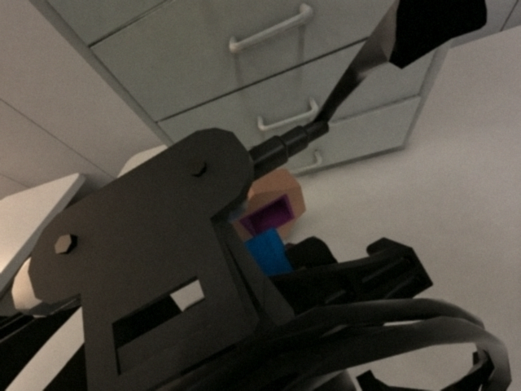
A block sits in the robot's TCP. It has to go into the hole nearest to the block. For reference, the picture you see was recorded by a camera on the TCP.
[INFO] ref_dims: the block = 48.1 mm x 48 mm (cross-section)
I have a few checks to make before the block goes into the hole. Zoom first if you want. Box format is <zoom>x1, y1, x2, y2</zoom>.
<zoom>160, 140, 340, 320</zoom>
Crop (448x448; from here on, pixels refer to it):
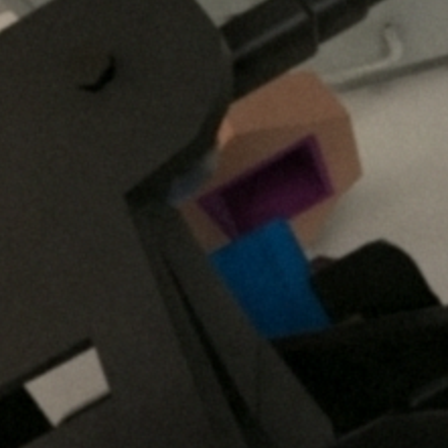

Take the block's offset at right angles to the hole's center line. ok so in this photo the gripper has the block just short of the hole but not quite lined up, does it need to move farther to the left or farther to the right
farther to the right

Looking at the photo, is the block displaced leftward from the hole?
Yes

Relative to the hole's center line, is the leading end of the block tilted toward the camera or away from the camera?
toward

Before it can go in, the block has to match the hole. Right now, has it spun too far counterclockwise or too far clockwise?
clockwise

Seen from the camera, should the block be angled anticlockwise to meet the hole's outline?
Yes

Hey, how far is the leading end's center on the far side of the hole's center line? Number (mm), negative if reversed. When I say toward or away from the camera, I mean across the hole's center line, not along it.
3.5

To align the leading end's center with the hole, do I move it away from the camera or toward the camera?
toward

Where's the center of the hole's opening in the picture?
(272, 197)

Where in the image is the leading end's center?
(242, 260)

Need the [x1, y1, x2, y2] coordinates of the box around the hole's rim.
[206, 141, 327, 243]

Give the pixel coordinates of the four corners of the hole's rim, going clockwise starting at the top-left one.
(206, 200), (307, 141), (327, 194), (243, 243)

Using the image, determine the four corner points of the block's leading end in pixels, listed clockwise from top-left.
(172, 271), (283, 214), (297, 252), (208, 299)

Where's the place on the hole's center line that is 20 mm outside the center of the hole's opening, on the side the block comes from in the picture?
(292, 231)

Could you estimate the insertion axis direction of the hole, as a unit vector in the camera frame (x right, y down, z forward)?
[-0.39, -0.67, 0.64]

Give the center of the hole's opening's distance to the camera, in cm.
20.0 cm

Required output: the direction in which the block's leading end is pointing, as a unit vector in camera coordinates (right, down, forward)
[-0.40, -0.72, 0.57]

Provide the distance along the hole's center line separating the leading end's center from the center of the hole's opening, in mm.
19.3 mm

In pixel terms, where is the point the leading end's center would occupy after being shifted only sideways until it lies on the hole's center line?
(291, 230)

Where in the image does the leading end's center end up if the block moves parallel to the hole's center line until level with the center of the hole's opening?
(226, 225)
